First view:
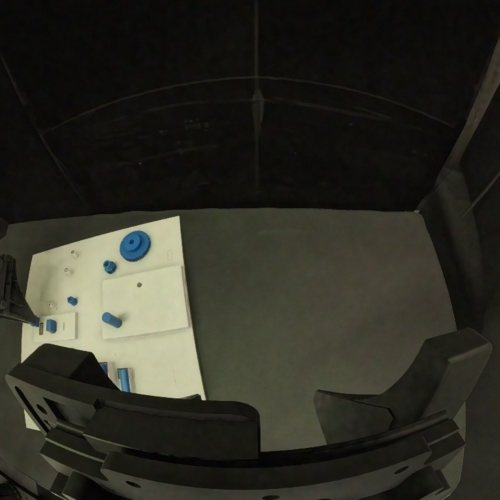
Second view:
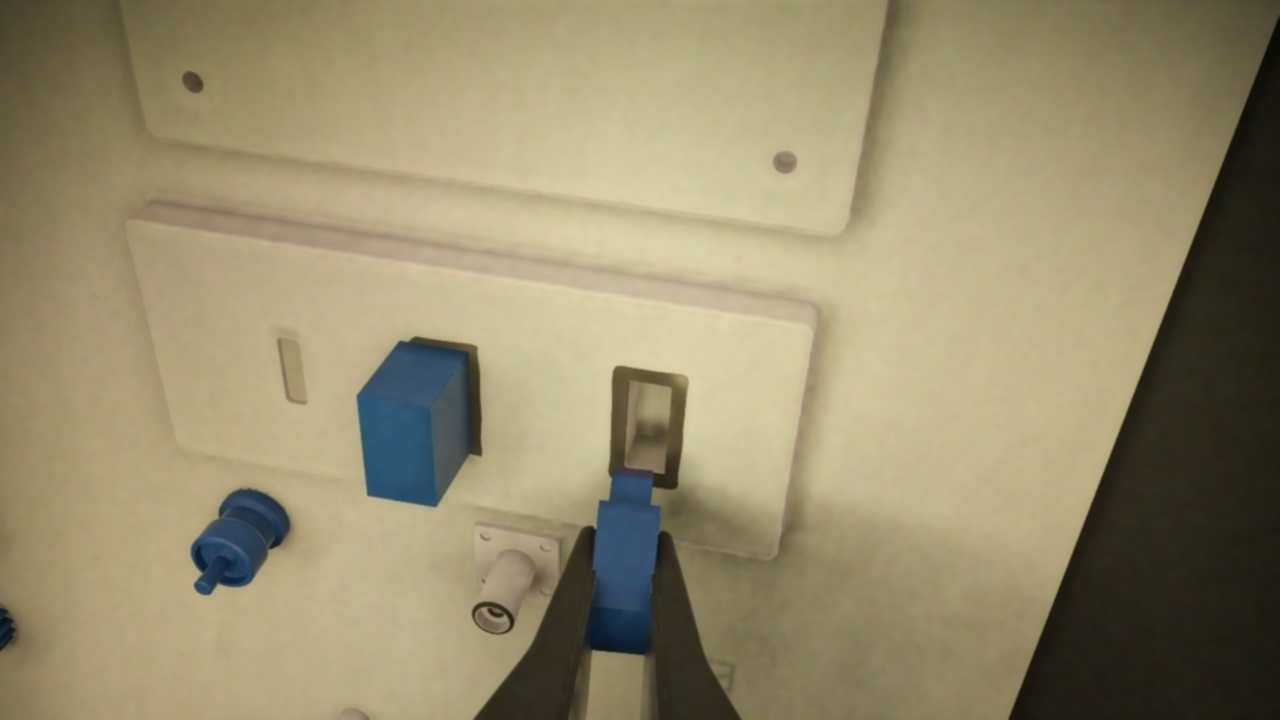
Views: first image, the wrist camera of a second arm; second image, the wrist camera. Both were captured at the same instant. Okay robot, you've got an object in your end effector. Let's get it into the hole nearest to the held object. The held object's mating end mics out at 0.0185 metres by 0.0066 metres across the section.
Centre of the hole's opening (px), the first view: [41, 328]
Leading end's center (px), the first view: [38, 322]
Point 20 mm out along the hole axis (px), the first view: [34, 326]
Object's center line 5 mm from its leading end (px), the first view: [36, 321]
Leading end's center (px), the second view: [629, 509]
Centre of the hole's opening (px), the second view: [646, 430]
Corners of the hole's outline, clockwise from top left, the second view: [627, 379], [672, 386], [664, 478], [622, 470]
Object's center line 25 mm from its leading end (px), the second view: [617, 627]
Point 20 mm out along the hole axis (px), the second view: [620, 507]
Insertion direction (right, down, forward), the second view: [0.21, -0.54, 0.82]
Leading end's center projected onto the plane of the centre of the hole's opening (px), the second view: [640, 474]
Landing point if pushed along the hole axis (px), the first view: [41, 323]
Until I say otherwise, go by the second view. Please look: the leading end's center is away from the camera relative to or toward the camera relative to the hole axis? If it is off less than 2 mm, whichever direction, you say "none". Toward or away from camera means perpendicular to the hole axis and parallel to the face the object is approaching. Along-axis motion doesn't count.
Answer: Away
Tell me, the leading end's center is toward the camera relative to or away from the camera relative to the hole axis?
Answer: Away
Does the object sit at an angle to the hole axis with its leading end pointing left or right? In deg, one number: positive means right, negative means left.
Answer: -9
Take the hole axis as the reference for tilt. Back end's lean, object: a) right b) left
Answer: a
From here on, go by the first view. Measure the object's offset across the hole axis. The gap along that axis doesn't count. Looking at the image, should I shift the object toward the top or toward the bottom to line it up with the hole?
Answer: Shift it toward the bottom of the image.
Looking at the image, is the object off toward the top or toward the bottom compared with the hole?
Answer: It's off toward the top of the image.
